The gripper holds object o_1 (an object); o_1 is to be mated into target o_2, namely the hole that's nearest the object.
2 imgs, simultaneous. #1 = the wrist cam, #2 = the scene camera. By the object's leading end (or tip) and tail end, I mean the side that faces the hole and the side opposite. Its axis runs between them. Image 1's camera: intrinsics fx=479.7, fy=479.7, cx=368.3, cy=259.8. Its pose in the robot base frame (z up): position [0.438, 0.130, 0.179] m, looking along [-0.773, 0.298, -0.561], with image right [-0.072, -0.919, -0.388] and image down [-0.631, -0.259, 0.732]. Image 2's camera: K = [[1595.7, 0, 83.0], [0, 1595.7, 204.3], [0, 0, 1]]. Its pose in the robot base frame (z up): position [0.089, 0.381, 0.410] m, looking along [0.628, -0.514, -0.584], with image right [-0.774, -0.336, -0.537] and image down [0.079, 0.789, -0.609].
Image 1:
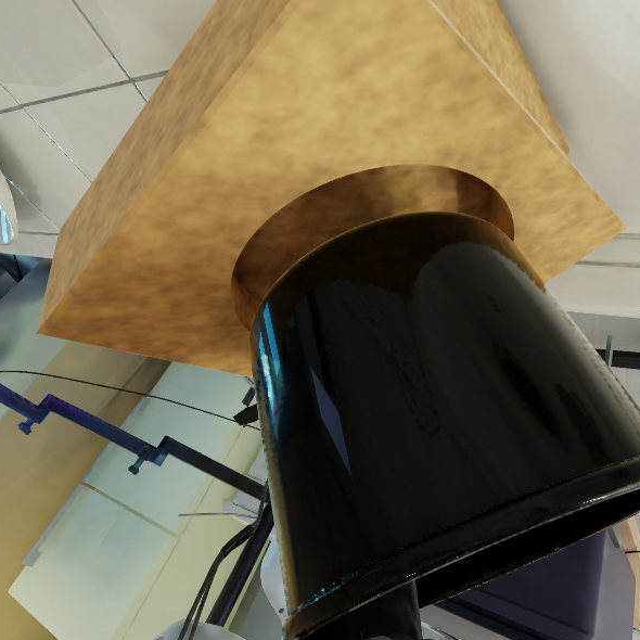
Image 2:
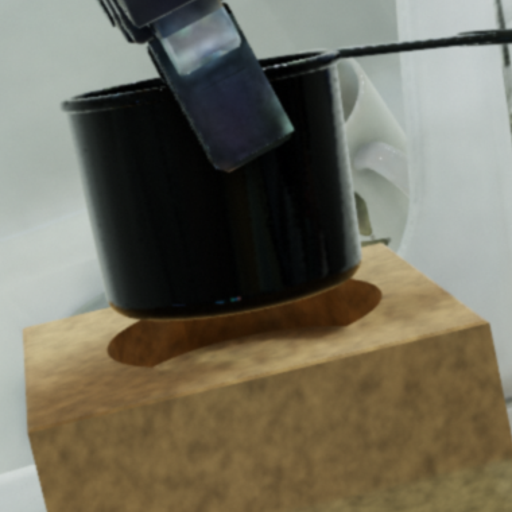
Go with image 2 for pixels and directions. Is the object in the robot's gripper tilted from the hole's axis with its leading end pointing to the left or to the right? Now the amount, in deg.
Left, 2°
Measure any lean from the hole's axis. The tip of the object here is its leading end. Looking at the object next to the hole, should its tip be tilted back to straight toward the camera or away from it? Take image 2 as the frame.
Its tip should be tilted back away from the camera.
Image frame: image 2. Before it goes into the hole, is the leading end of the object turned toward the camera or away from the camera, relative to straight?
toward
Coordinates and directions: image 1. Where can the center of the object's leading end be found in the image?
(384, 304)
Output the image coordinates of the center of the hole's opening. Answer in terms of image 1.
(378, 280)
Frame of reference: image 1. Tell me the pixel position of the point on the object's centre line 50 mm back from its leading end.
(469, 505)
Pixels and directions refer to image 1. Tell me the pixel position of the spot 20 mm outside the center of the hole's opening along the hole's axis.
(399, 343)
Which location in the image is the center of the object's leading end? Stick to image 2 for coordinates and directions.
(236, 293)
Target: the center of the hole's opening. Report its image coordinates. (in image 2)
(242, 319)
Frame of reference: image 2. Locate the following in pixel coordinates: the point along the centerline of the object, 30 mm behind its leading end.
(217, 186)
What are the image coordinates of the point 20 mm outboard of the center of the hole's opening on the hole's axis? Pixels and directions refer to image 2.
(227, 250)
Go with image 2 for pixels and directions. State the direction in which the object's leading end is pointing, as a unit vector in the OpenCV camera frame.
[0.18, 0.98, 0.11]
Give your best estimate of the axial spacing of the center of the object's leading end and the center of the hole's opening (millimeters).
8.0 mm
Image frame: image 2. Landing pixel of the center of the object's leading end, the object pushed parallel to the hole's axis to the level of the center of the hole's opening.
(242, 320)
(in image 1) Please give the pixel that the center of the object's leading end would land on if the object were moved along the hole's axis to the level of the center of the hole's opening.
(376, 281)
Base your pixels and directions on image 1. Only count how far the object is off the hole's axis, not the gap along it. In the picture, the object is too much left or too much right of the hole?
Too much left
